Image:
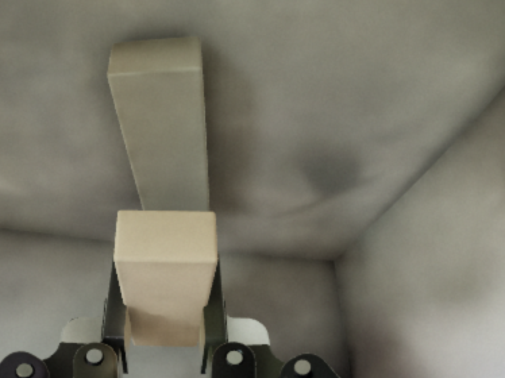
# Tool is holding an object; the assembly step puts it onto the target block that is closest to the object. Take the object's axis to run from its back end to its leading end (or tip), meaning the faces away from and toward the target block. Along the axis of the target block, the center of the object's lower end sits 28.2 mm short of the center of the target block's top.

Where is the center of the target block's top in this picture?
[168, 161]

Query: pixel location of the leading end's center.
[166, 272]

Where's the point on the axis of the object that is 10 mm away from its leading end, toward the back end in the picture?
[165, 301]

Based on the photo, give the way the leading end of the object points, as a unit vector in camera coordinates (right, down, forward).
[0.01, -0.81, 0.58]

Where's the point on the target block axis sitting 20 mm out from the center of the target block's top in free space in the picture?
[167, 215]

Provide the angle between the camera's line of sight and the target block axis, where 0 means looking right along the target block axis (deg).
51.3

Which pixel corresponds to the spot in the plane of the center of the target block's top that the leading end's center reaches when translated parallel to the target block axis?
[167, 200]

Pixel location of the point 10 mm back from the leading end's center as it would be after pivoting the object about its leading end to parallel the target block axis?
[165, 301]

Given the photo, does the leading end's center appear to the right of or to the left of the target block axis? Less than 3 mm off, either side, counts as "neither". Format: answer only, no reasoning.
neither

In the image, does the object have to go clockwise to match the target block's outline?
No.

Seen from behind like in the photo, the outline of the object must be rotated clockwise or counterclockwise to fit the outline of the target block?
counterclockwise

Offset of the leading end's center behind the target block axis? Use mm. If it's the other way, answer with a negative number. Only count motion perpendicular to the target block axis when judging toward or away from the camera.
22.1
